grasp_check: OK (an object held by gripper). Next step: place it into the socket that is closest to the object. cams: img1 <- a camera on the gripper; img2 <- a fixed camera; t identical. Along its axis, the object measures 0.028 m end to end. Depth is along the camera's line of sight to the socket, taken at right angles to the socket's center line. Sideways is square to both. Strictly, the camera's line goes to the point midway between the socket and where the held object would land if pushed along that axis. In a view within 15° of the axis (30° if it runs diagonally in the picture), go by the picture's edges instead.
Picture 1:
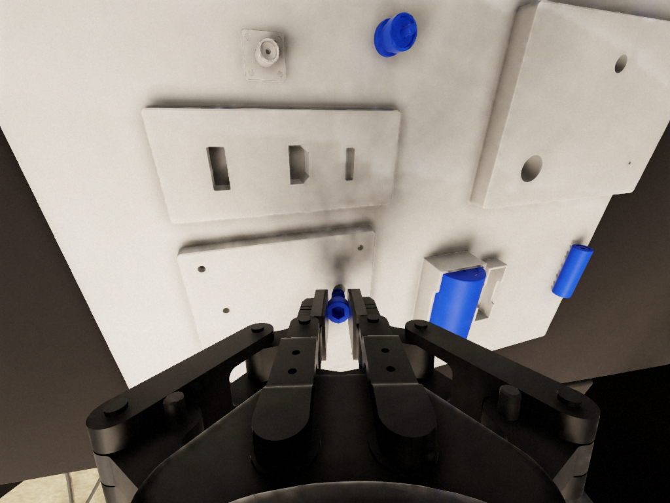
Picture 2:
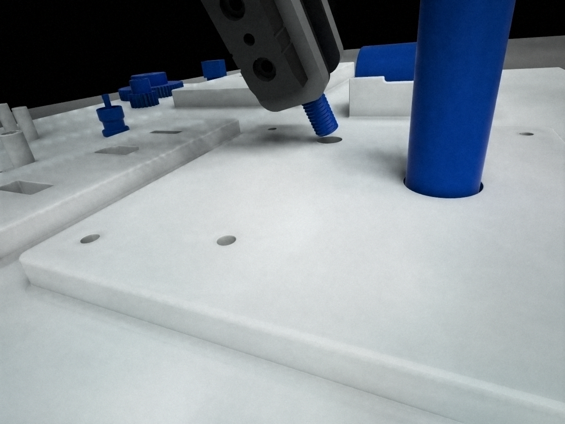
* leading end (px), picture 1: (338, 294)
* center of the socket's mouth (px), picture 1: (339, 290)
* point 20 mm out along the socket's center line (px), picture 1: (350, 309)
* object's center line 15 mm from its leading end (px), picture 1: (338, 303)
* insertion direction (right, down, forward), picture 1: [-0.31, -0.44, 0.84]
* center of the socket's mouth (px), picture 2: (329, 139)
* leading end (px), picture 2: (327, 129)
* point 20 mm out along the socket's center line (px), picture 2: (327, 80)
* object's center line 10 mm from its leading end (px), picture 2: (315, 104)
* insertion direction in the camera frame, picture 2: [0.09, 0.89, 0.46]
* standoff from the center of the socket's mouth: 4 mm
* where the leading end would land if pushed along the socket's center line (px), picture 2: (327, 141)
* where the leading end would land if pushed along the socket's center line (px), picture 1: (336, 290)

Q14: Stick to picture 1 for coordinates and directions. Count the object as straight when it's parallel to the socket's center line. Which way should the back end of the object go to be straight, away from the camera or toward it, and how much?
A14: Away from the camera, 23 degrees.

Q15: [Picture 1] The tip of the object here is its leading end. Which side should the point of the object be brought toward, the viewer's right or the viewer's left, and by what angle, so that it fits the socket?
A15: The viewer's left, 9°

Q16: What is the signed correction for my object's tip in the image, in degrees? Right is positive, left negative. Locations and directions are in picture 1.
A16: -9°

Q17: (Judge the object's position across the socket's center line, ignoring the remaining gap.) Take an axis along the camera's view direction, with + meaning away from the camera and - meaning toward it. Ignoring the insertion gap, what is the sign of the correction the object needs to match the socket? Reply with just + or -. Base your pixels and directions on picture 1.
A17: +

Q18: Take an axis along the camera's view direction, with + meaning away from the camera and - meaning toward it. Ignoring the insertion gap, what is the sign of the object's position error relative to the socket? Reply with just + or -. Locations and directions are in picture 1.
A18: -

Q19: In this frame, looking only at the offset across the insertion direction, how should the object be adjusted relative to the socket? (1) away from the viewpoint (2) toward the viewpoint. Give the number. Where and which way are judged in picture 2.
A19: 1
